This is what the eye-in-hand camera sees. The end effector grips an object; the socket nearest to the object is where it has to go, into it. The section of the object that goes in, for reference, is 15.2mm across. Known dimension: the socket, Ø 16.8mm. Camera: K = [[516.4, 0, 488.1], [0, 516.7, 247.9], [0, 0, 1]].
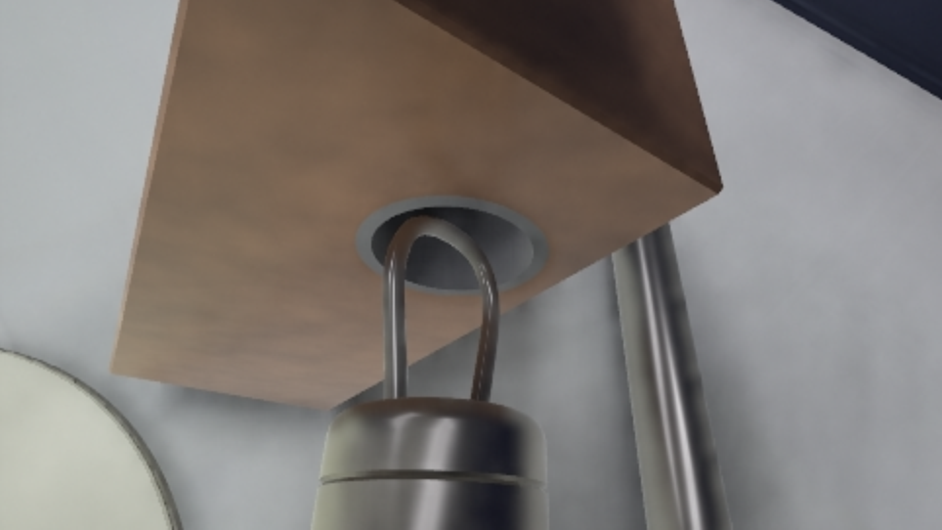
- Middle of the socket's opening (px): [452, 253]
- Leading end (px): [451, 226]
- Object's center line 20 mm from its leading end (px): [435, 471]
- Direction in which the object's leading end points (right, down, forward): [0.02, -0.86, 0.50]
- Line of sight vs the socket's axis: 59 degrees
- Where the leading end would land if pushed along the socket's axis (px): [452, 206]
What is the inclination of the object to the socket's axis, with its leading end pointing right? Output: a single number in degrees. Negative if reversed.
-1
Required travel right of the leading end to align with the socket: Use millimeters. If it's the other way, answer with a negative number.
0
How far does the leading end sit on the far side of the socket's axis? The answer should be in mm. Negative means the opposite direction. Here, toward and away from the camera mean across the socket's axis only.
-8
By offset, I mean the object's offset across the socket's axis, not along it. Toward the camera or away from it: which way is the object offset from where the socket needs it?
Toward
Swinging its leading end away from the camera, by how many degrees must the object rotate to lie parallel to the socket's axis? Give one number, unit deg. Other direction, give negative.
+1
